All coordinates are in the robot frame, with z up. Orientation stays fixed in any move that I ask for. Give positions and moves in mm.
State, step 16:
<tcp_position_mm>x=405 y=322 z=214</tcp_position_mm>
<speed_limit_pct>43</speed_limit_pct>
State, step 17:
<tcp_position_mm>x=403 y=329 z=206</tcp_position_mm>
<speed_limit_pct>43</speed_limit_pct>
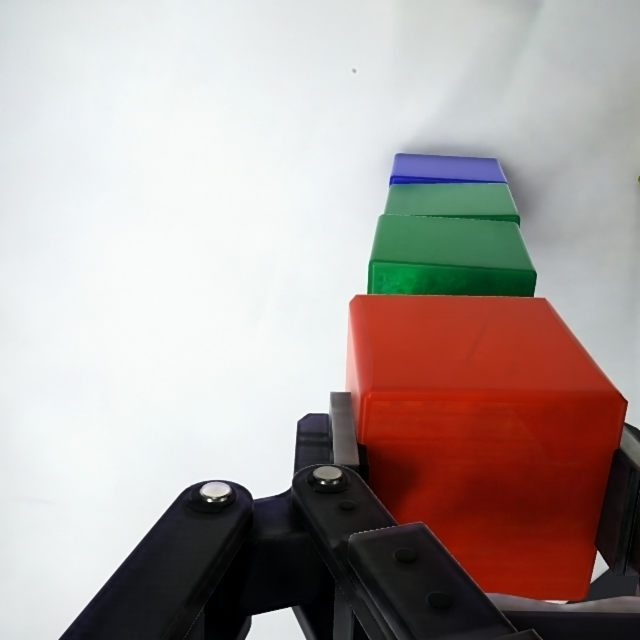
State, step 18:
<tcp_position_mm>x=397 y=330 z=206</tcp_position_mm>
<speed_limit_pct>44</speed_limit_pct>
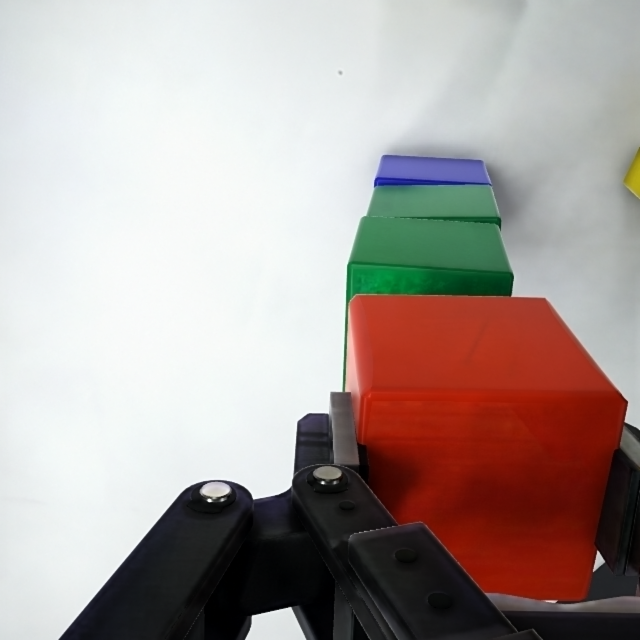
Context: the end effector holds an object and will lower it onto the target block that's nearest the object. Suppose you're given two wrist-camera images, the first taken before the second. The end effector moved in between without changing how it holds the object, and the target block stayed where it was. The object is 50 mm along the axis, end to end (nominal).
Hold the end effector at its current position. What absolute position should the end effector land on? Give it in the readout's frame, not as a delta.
x=397 y=330 z=206

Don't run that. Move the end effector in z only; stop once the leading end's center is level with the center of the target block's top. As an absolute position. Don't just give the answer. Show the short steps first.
Now at x=397 y=330 z=206
Move by x=0 y=0 z=-36
x: 397 + 0 = 397
y: 330 + 0 = 330
z: 206 - 36 = 170
Answer: x=397 y=330 z=170

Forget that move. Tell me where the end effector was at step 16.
x=405 y=322 z=214

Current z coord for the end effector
206

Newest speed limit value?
44%
